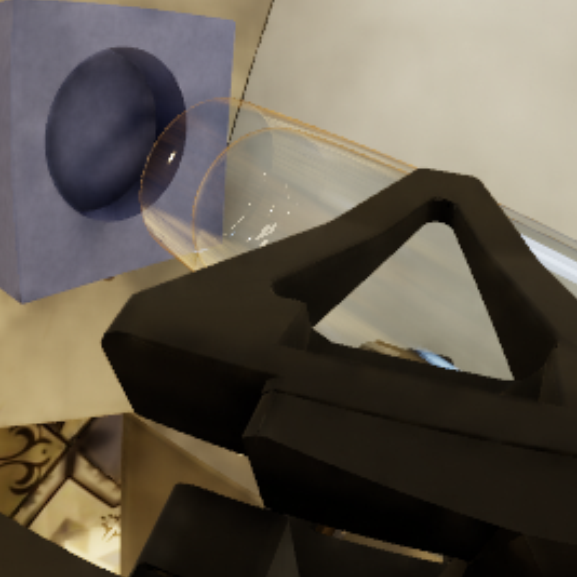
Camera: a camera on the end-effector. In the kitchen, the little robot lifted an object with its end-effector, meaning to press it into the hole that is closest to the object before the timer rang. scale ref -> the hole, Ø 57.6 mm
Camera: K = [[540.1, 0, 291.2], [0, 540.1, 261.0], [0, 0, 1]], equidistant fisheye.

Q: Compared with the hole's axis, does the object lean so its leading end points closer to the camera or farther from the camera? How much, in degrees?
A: 3° farther

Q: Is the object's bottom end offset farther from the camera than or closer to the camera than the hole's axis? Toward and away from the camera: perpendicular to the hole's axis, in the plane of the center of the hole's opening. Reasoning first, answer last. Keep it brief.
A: Leading end at x=208, y=176, hole at x=122, y=135
Gap along the axis ≈ 21.3 mm
Pushed straight in, it lands at x=165, y=166
Its miss has a component of 49.1 px farther from the camera
Scale that way ≈ 2.25 px/mm
Offset = 49.1 / 2.25 = 21.8 mm
Answer: Farther

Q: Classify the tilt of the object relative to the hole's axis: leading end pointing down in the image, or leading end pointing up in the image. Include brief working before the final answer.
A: Leading end at x=208, y=176
50 mm back along its center line: x=321, y=241
If it were straight, that would be at x=338, y=207
The difference has a component of 36.2 px down in the image
At about 3.66 px/mm, that's 36.2 / 3.66 = 9.9 mm
Its back end leans asin(9.9 / 50) = 11° that way, so its leading end points up in the image
Answer: Up

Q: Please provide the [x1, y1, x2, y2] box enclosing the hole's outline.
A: [44, 46, 186, 221]

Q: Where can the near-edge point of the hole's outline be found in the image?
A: x=47, y=119

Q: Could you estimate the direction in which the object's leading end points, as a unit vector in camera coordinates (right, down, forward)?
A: [-0.71, -0.45, 0.55]

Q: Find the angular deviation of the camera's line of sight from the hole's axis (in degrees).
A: 37
